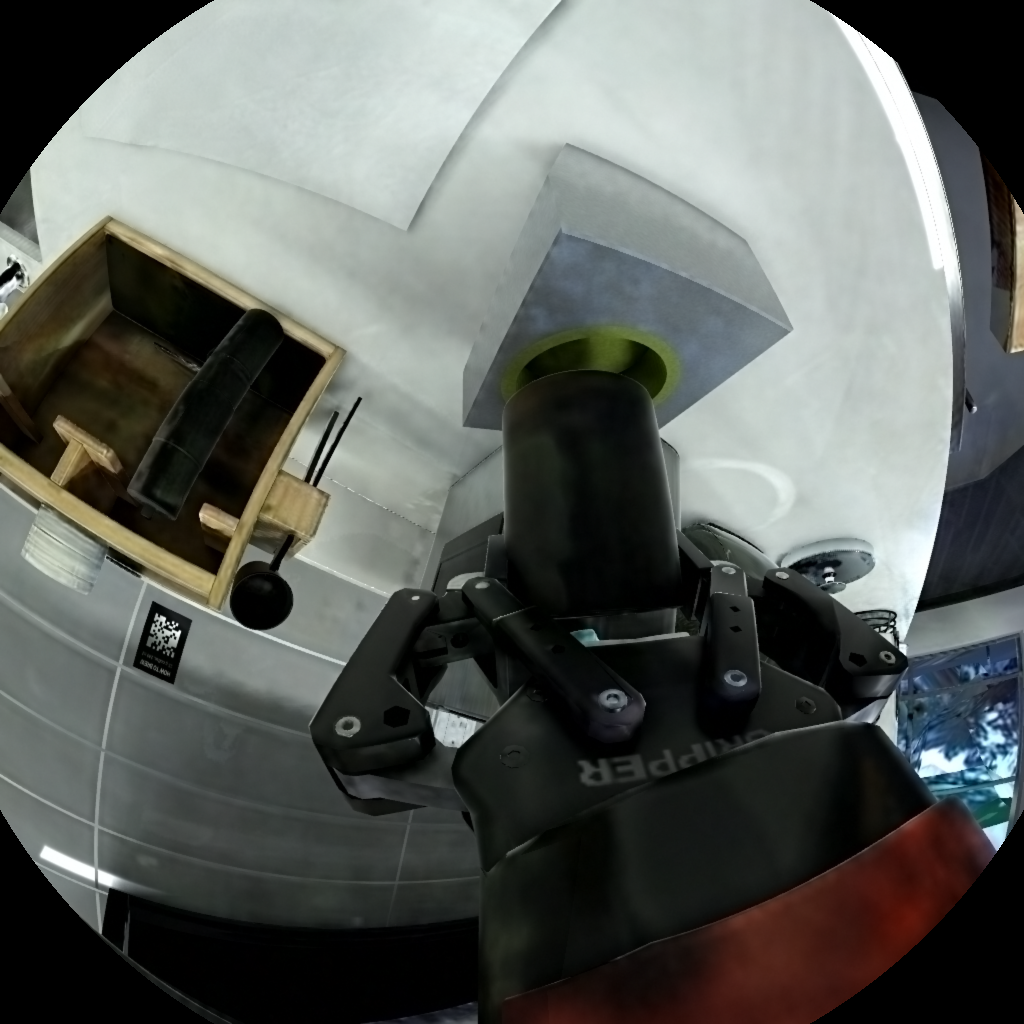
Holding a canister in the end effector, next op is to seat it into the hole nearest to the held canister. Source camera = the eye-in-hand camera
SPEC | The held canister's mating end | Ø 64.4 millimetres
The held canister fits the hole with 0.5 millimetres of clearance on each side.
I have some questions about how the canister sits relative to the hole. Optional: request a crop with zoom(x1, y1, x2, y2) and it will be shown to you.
zoom(390, 260, 780, 650)
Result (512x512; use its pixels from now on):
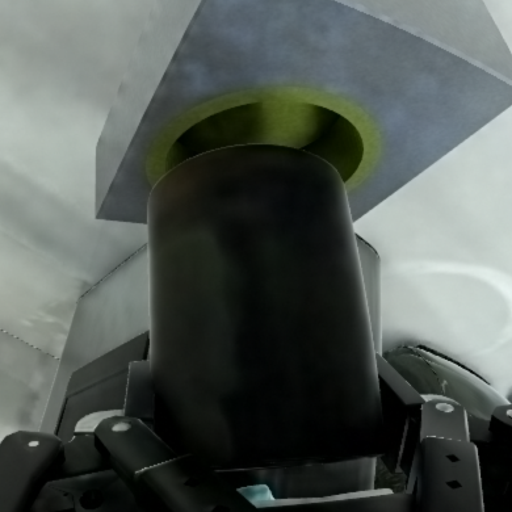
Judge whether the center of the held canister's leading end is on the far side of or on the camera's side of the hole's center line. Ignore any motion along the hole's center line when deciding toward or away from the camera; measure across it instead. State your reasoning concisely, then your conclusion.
Leading end at (245, 198), hole at (264, 165)
Gap along the axis ≈ 9.4 mm
Pushed straight in, it lands at (242, 174)
Its miss has a component of 5.7 px away from the camera
Scale that way ≈ 1.63 px/mm
Offset = 5.7 / 1.63 = 3.5 mm
Answer: far side
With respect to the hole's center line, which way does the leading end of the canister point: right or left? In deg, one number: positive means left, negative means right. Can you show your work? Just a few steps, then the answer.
Leading end at (245, 198)
50 mm back along its center line: (261, 350)
If it were straight, that would be at (263, 350)
The difference has a component of 1.3 px left
At about 3.45 px/mm, that's 1.3 / 3.45 = 0.4 mm
Its tail end leans asin(0.4 / 50) = 0° that way
Answer: 0
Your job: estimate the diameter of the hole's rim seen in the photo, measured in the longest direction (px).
200 px
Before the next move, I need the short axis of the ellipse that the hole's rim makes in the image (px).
110 px
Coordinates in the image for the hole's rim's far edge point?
(269, 212)
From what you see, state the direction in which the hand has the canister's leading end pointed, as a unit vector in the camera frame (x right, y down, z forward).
[-0.04, -0.96, 0.29]
